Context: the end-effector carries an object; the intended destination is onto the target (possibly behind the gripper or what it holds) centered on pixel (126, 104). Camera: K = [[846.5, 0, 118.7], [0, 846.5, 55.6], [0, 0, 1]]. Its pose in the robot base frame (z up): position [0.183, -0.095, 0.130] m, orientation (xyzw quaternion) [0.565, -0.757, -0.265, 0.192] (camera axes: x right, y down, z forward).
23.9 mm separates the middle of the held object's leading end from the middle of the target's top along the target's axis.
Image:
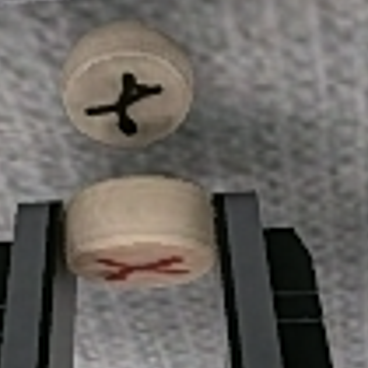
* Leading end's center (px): (139, 201)
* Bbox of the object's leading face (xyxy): [67, 171, 212, 227]
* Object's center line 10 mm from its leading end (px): (141, 261)
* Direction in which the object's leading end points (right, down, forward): [-0.02, -0.85, 0.53]
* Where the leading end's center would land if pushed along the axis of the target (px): (138, 105)
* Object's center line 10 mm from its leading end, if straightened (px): (140, 250)

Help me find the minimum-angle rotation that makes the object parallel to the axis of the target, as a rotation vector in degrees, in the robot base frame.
[4, 20, 0]

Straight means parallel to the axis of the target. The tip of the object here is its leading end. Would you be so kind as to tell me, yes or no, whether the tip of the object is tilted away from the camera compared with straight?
No

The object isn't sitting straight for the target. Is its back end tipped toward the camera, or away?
Away

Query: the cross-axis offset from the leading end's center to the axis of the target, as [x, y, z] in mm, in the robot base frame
[0.7, 2.0, 0.0]

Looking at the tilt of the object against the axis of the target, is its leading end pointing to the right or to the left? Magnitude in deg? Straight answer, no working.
Left, 1°

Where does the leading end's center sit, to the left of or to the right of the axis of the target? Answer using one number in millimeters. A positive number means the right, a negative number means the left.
2.1

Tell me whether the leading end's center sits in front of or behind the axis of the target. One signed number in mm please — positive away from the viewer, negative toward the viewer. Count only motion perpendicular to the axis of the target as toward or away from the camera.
0.1

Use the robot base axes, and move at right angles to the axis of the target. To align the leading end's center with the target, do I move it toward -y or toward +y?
+y
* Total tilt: 20°
